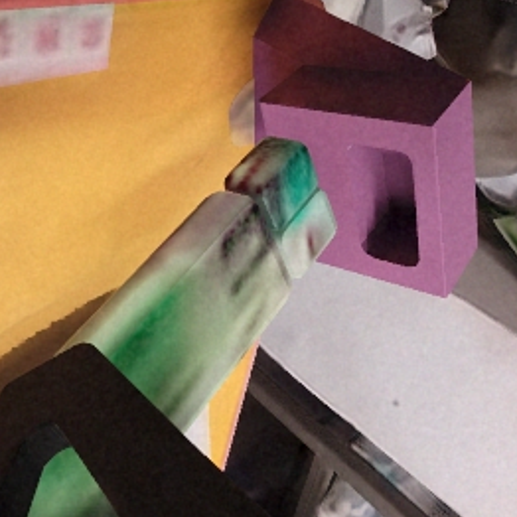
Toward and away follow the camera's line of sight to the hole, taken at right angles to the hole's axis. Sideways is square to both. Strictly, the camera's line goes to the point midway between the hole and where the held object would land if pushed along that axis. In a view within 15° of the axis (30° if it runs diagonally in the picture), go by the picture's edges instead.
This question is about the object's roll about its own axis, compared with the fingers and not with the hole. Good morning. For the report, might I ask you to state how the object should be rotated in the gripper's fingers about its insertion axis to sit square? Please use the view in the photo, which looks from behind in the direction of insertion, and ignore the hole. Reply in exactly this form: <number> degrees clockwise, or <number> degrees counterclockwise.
3 degrees counterclockwise
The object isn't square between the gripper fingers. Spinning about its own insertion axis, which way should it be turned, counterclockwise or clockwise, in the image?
counterclockwise
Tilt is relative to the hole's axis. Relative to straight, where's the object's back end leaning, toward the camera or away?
It's leaning away from the camera.
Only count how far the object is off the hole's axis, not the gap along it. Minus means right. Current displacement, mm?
16 mm
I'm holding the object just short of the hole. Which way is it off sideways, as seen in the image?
Left.
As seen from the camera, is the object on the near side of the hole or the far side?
near
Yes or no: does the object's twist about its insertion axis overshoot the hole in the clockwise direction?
No
